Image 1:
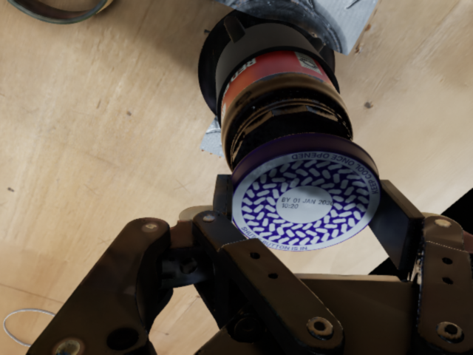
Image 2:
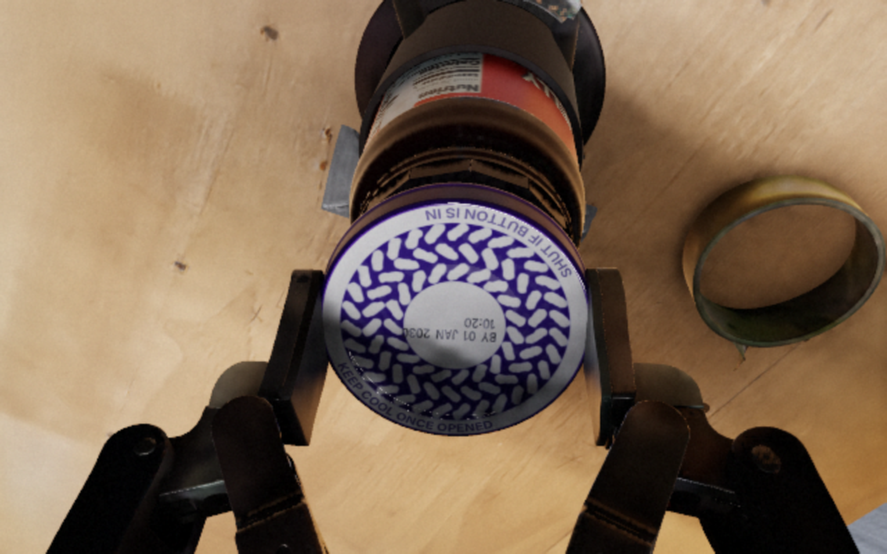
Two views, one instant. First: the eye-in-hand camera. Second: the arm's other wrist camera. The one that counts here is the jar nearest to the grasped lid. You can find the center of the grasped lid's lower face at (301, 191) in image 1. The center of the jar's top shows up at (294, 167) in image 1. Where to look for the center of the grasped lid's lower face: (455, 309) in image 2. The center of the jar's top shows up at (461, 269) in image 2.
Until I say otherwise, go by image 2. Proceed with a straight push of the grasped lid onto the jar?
Not yet. Tilt the grasped lid's tail end 9° to the far side, pivoting on its leading end. Shift the grasped lid 0.7 mm right and 0.8 mm to the far side. Then slide it straight on.
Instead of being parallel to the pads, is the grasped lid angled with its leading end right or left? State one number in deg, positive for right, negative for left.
0
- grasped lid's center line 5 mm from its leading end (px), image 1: (303, 199)
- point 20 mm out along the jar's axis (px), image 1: (301, 192)
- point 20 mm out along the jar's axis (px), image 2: (457, 316)
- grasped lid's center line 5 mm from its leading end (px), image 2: (454, 319)
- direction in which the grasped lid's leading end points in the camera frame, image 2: [0.04, -0.45, 0.89]
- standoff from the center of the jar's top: 18.3 mm
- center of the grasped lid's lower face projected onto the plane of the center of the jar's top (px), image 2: (459, 267)
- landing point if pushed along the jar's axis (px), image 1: (295, 168)
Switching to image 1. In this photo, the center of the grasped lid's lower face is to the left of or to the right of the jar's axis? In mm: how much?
right, 0.3 mm
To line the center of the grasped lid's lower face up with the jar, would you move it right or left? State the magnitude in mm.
left, 0.3 mm
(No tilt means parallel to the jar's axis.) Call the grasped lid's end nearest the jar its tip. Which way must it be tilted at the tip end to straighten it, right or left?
left
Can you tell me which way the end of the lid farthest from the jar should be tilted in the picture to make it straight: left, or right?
Right
